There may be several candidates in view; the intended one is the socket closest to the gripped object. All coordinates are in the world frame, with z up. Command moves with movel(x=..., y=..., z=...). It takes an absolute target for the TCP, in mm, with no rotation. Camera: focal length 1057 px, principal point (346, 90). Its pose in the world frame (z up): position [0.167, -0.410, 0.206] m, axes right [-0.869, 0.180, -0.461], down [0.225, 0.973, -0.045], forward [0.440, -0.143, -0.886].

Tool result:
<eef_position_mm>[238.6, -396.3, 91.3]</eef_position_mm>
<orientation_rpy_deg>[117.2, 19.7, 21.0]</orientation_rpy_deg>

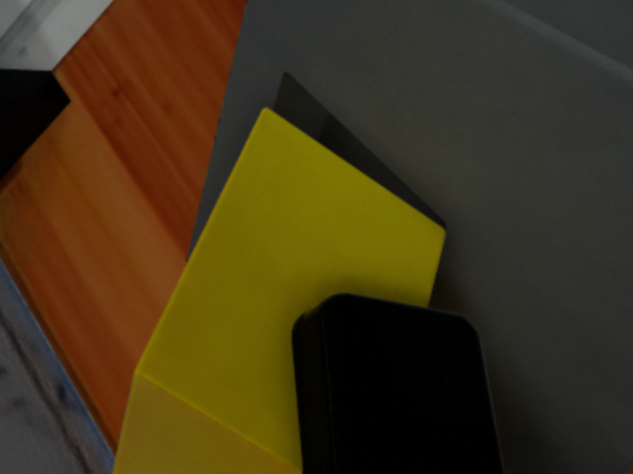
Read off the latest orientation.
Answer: [117.2, 19.7, 21.0]

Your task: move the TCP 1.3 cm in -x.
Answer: movel(x=225.6, y=-396.3, z=91.3)

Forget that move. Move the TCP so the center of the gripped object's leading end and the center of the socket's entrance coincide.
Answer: movel(x=239.7, y=-398.9, z=85.6)
